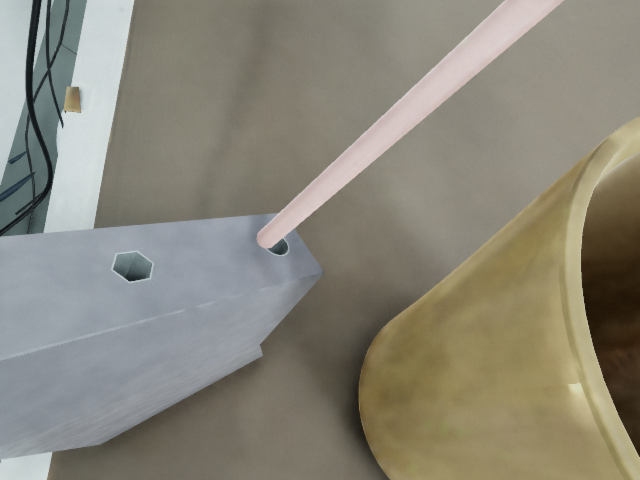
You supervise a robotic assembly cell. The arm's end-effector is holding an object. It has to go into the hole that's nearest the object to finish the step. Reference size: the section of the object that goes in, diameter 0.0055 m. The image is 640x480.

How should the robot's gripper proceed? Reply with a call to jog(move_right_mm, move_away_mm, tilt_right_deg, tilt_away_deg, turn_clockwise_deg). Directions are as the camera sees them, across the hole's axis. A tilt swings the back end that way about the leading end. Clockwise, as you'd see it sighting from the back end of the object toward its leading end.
jog(3.1, 7.5, -10, 4, 0)
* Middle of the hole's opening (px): (275, 243)
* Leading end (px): (262, 242)
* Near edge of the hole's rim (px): (270, 251)
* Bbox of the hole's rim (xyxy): [262, 232, 288, 254]
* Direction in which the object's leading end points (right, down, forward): [-0.63, 0.49, 0.60]
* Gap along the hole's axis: 0.004 m
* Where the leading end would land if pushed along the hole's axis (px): (256, 251)
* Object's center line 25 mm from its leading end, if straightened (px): (311, 173)
